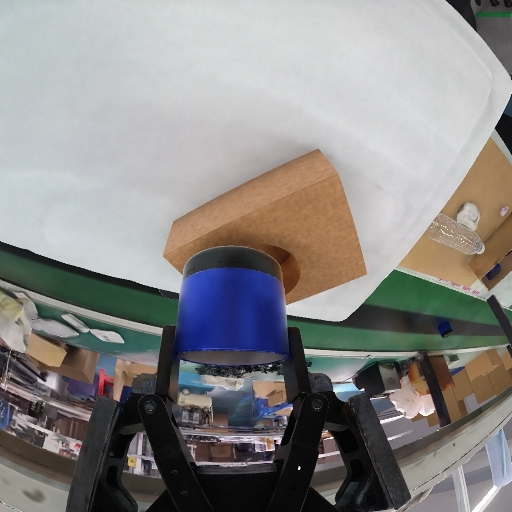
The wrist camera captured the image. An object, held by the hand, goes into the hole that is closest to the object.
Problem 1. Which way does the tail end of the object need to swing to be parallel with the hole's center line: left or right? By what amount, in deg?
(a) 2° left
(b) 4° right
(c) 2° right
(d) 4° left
c
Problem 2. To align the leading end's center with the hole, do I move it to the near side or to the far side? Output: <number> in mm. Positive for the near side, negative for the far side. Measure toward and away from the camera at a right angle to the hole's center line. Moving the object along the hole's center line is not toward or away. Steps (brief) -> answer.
Leading end at [232, 268], hole at [257, 277]
Gap along the axis ≈ 13.6 mm
Pushed straight in, it lands at [232, 253]
Its miss has a component of 25.3 px to the near side
Scale that way ≈ 1.05 px/mm
Offset = 25.3 / 1.05 = 24.1 mm
Answer: -24.1
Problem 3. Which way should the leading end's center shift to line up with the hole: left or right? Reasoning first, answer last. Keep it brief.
Leading end at [232, 268], hole at [257, 277]
Gap along the axis ≈ 13.6 mm
Pushed straight in, it lands at [232, 253]
Its miss has a component of 23.5 px left
Scale that way ≈ 1.49 px/mm
Offset = 23.5 / 1.49 = 15.8 mm
Answer: Right
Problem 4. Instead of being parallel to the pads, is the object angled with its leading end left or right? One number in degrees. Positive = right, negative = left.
1
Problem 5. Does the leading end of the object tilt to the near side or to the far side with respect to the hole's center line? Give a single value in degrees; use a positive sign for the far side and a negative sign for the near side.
-15
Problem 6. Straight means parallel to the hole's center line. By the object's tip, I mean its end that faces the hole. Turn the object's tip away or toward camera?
away
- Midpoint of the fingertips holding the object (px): [231, 327]
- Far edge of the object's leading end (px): [235, 287]
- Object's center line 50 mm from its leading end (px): [231, 352]
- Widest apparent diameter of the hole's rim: 87 px
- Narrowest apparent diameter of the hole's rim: 59 px
